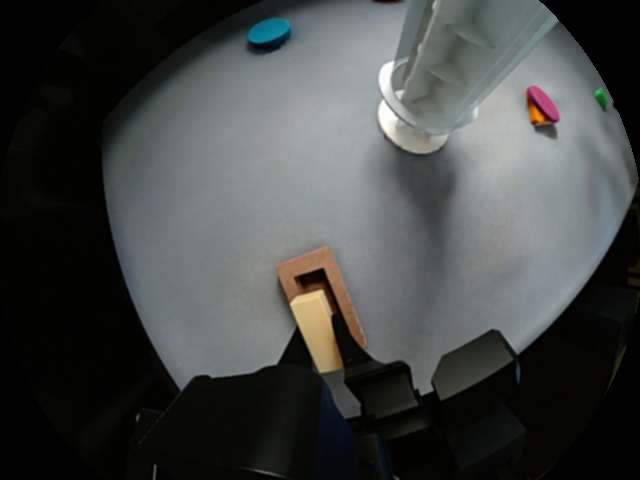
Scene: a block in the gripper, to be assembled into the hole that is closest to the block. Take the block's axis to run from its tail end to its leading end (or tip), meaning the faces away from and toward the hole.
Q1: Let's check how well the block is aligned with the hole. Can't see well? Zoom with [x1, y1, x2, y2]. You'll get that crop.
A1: [240, 230, 420, 410]
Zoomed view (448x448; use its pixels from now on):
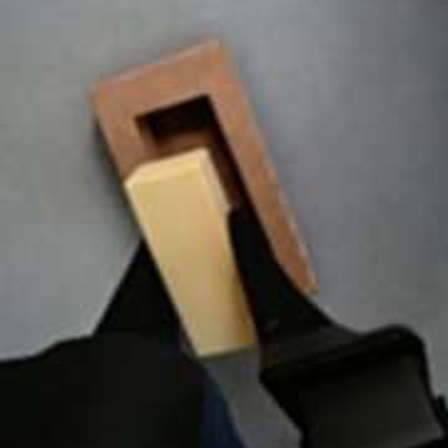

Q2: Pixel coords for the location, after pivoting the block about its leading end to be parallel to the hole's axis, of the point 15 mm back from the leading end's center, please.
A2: [202, 261]

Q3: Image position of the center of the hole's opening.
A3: [206, 193]

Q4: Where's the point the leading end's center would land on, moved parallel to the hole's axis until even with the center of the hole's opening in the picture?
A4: [209, 230]

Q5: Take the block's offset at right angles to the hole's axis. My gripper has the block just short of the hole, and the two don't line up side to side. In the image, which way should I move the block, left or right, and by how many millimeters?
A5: Left, 4.0 mm

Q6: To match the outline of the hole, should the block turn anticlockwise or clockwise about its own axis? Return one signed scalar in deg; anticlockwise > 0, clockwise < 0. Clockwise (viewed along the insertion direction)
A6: +1

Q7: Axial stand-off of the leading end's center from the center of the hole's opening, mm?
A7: Hard to tell from this far: about 1 to 20 mm. A closer look would help.

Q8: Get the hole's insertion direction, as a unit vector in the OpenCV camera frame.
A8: [0.10, -0.02, 0.99]

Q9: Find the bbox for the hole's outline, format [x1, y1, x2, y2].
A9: [134, 96, 276, 278]

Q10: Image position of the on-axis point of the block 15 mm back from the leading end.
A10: [202, 260]

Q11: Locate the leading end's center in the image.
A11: [206, 241]

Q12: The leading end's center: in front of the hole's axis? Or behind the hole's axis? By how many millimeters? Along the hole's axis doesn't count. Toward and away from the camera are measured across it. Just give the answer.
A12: 12.3 mm behind

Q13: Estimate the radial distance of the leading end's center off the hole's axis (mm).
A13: 13.0
